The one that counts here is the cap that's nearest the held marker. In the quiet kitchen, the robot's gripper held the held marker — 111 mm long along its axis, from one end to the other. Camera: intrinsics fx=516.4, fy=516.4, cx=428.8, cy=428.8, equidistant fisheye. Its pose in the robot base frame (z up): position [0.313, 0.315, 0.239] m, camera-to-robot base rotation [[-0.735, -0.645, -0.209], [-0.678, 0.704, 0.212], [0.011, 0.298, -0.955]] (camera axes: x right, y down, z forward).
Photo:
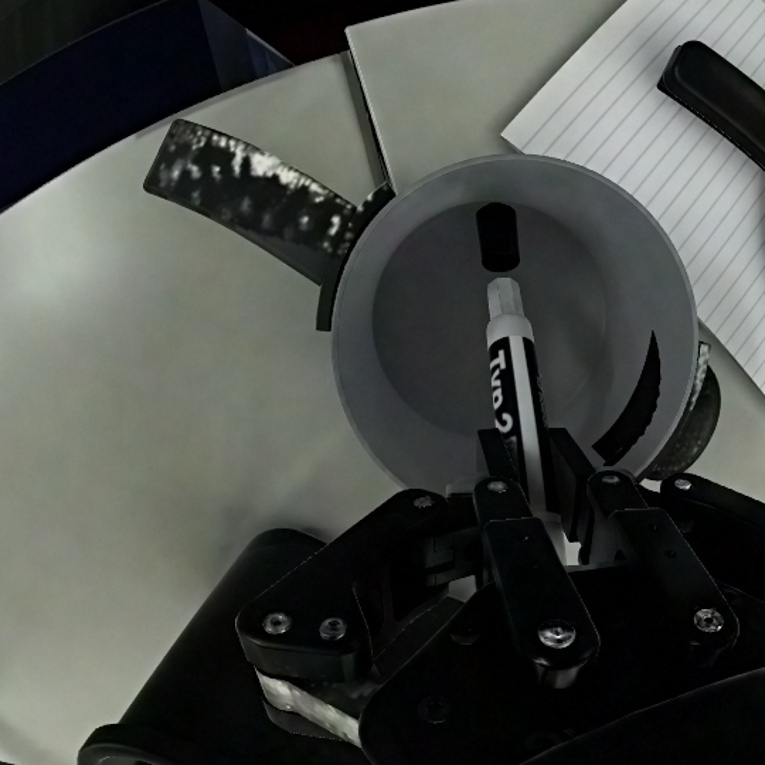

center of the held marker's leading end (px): x=502, y=288

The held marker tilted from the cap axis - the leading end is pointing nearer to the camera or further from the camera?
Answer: further

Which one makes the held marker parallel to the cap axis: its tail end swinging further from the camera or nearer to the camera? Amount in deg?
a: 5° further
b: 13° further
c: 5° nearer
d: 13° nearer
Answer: b
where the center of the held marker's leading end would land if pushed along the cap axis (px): x=499, y=257

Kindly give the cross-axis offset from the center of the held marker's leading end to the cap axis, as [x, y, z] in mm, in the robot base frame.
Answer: [-2.1, 0.6, -3.0]
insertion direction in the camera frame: [-0.03, -0.97, 0.26]
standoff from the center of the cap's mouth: 14.6 mm
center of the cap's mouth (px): x=501, y=262
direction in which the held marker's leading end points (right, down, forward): [-0.03, -0.88, 0.46]

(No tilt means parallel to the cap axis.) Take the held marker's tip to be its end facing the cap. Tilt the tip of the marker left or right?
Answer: Right

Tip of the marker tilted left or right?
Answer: Left

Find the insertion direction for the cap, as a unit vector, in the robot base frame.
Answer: [0.59, -0.61, -0.53]
